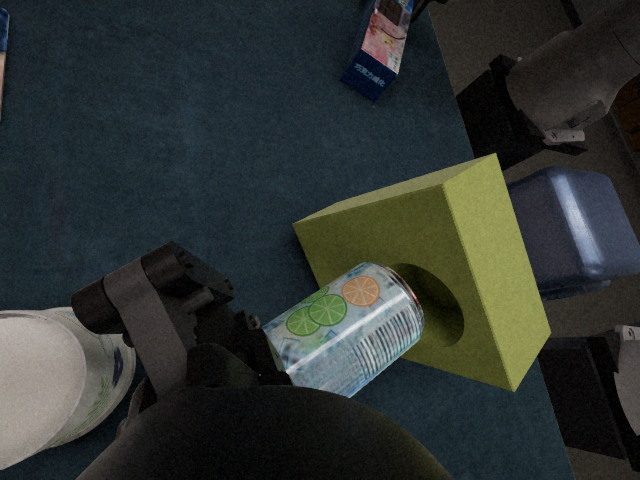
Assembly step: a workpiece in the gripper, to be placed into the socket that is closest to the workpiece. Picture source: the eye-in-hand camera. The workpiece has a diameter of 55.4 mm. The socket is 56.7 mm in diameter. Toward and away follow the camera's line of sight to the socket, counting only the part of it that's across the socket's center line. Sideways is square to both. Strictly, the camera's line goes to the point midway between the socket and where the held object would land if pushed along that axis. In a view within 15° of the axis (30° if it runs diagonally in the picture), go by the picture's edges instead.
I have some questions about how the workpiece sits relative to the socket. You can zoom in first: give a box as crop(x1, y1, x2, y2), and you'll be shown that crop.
crop(220, 170, 530, 480)
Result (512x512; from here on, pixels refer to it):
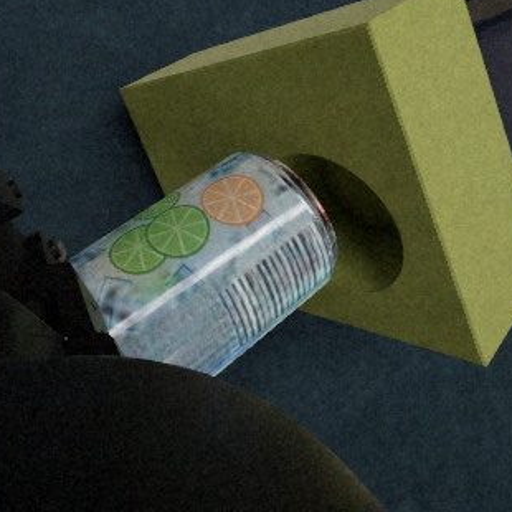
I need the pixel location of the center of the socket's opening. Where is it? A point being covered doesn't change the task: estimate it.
[326, 223]
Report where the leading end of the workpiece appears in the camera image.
[285, 210]
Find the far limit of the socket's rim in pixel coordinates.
[291, 251]
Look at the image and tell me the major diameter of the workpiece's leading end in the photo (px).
142 px
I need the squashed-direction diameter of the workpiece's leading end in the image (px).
60 px
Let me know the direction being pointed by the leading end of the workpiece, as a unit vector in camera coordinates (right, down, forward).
[0.81, -0.47, 0.35]
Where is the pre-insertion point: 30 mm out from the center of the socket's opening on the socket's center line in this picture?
[274, 270]
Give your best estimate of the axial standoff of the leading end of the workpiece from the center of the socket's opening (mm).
8 mm
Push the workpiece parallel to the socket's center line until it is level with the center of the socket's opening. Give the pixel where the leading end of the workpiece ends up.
[298, 199]
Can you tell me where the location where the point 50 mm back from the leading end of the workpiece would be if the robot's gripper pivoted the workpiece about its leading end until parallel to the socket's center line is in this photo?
[187, 290]
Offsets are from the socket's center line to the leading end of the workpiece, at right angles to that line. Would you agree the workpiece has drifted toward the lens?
No
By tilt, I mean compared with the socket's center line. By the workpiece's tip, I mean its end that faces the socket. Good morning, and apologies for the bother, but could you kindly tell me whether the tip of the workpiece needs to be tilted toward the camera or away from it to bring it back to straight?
Away
